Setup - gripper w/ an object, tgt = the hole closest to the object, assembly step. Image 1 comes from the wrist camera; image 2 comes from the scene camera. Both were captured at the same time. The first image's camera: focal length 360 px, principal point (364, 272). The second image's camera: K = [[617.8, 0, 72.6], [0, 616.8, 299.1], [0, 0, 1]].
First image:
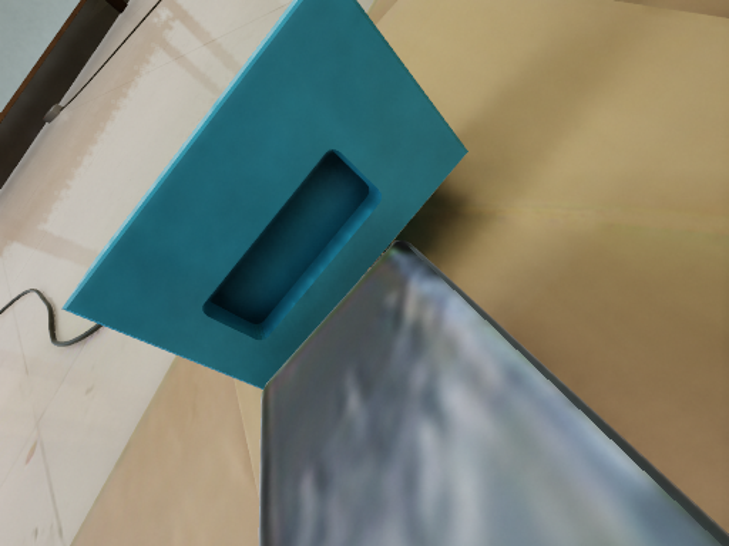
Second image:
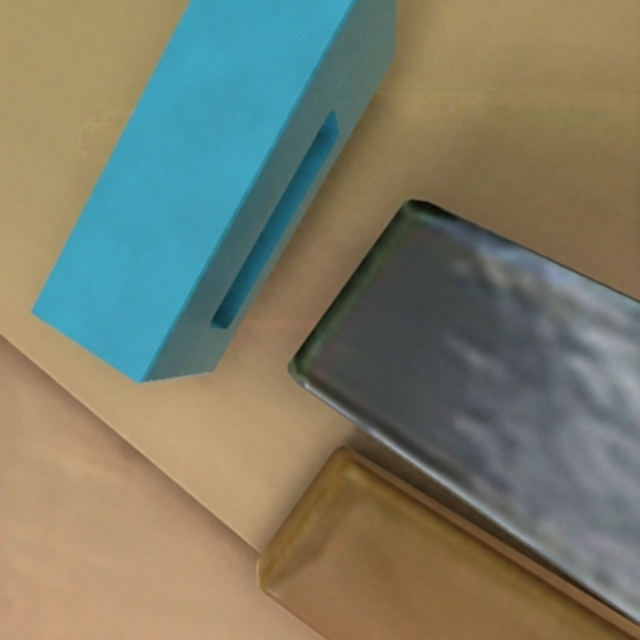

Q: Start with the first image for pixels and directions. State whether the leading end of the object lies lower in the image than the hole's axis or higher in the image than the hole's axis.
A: Lower
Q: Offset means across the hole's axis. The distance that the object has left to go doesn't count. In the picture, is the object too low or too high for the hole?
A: It's too low in the picture.
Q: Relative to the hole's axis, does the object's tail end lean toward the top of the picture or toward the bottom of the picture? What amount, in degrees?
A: Up, 1.4 degrees
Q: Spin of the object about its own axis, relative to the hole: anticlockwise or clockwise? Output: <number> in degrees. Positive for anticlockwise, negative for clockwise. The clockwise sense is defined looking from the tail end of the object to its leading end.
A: 0.5
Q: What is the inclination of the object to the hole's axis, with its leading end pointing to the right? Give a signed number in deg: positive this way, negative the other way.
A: 8.0
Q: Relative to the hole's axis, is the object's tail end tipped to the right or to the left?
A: Left
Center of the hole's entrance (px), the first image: (295, 251)
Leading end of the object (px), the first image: (349, 328)
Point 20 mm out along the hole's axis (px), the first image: (311, 278)
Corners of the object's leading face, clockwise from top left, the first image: (396, 236), (436, 271), (309, 407), (262, 384)
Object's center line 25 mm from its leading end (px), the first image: (372, 388)
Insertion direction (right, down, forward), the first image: [-0.38, -0.40, 0.83]
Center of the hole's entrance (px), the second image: (275, 227)
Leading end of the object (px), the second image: (348, 289)
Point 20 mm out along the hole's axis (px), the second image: (346, 261)
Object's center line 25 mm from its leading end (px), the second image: (433, 339)
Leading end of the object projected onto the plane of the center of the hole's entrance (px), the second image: (276, 254)
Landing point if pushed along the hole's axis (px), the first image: (326, 292)
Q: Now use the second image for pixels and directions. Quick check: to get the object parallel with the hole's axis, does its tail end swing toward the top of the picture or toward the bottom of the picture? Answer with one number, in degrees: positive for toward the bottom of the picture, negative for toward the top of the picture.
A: -4.0
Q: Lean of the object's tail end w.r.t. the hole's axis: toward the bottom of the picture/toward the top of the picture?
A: Down
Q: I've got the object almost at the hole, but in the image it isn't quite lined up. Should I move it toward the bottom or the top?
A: top
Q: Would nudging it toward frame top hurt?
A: No
